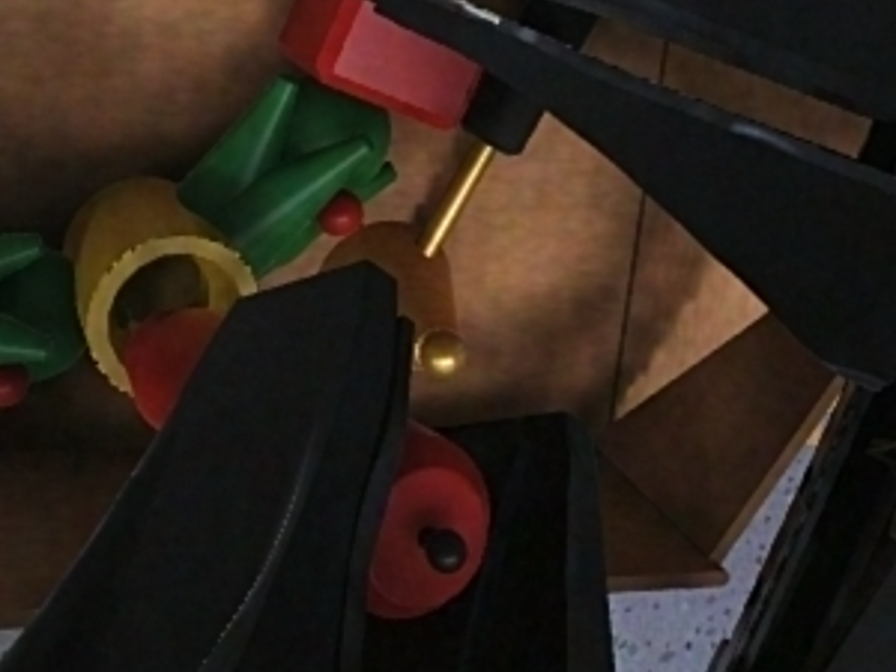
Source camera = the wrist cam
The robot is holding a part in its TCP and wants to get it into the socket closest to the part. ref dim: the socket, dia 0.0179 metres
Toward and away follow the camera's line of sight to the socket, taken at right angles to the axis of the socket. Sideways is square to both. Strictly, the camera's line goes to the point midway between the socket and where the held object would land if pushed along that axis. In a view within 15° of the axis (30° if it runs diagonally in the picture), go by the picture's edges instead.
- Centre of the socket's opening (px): [176, 319]
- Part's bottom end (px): [166, 353]
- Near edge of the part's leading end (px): [145, 314]
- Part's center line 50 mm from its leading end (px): [328, 467]
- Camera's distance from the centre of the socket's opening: 19.3 cm
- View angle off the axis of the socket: 25°
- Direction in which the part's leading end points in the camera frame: [-0.39, 0.00, 0.92]
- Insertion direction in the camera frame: [-0.27, -0.16, 0.95]
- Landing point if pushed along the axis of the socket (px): [160, 342]
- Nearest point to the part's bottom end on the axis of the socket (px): [182, 330]
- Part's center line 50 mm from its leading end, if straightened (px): [264, 557]
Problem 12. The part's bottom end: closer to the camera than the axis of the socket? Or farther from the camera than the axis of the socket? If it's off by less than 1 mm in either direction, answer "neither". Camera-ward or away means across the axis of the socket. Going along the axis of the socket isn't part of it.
Farther
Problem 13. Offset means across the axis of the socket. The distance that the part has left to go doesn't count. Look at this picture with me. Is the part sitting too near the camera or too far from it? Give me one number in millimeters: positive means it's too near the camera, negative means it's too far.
-1.8 mm
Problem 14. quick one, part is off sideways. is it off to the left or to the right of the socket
to the left
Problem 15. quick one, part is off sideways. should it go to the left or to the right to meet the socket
to the right
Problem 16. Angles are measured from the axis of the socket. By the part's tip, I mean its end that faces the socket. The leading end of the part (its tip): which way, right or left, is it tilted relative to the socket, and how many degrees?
Left, 11°
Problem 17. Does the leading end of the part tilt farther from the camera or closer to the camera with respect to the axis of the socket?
Farther
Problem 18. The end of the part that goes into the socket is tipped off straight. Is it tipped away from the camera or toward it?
away
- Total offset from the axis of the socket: 3.7 mm
